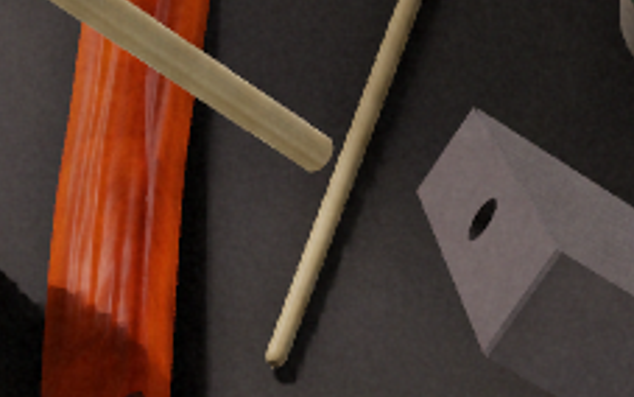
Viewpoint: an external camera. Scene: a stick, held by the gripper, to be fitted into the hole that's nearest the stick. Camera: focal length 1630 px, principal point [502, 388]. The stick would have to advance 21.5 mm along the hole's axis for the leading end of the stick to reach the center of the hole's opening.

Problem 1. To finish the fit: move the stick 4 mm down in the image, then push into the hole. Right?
No. That move goes the wrong way. Tilt the stick's rear end 2.9 degrees down in the image and 10.1 degrees away from the camera, pivoting on its leading end. Shift the stick 4 mm up in the image. Then guide it straight in.
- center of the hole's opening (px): [482, 219]
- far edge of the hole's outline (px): [475, 215]
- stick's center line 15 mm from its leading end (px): [223, 90]
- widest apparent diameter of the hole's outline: 49 px
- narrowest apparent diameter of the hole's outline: 16 px
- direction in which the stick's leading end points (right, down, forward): [0.72, 0.44, 0.54]
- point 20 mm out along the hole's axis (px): [348, 138]
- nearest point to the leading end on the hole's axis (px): [338, 132]
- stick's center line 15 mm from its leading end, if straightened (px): [215, 93]
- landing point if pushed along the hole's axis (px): [467, 243]
